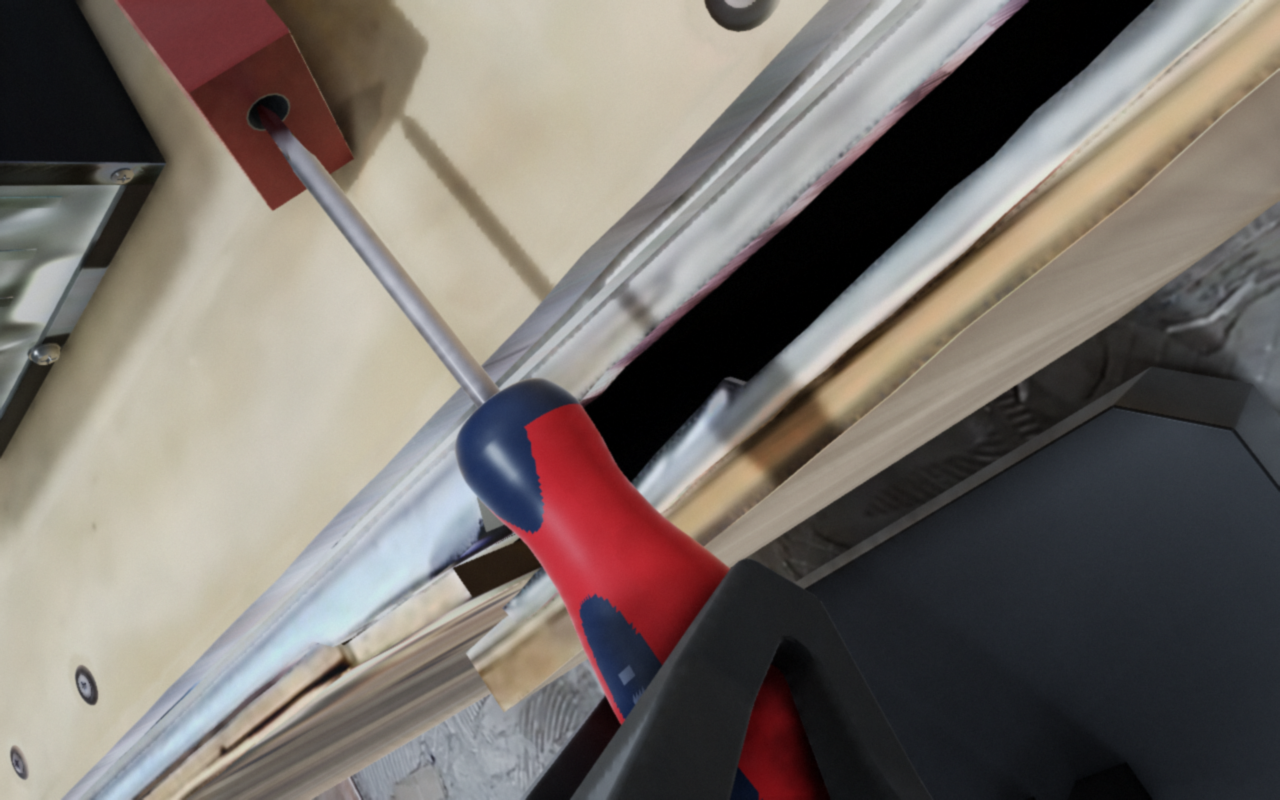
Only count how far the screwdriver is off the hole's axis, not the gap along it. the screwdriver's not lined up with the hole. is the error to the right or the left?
to the left
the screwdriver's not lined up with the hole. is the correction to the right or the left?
to the right
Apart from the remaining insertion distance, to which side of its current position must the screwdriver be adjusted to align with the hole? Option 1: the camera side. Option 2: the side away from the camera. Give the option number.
2
